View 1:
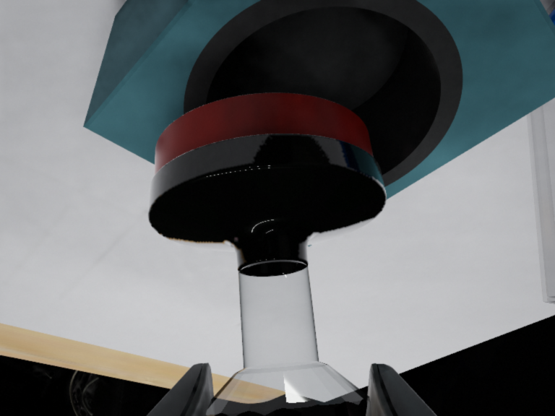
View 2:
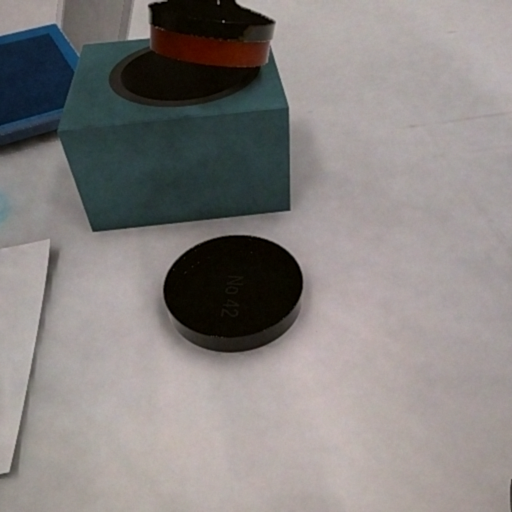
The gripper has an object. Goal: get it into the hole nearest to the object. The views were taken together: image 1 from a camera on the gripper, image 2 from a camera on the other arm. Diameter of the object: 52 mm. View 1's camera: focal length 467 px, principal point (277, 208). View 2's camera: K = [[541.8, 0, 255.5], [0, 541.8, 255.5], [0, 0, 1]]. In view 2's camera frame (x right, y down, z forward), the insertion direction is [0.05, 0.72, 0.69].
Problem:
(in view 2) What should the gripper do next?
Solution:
Swing the object's tail end 12.2° left and 13.1° to the near side, pivoting on its leading end. Move the object 11.4 mm left and 10.3 mm to the far side. Then slide it straight in.
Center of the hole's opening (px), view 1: (322, 118)
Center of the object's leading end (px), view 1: (263, 155)
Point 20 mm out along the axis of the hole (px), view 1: (334, 177)
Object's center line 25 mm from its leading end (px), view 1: (272, 257)
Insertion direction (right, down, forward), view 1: [-0.07, -0.77, 0.63]
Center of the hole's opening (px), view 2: (185, 69)
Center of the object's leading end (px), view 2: (209, 53)
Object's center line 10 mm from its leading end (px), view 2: (211, 28)
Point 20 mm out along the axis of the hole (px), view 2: (178, 23)
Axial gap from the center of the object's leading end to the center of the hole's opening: 10.3 mm
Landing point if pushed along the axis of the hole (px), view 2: (212, 76)
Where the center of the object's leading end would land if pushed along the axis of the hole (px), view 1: (261, 126)
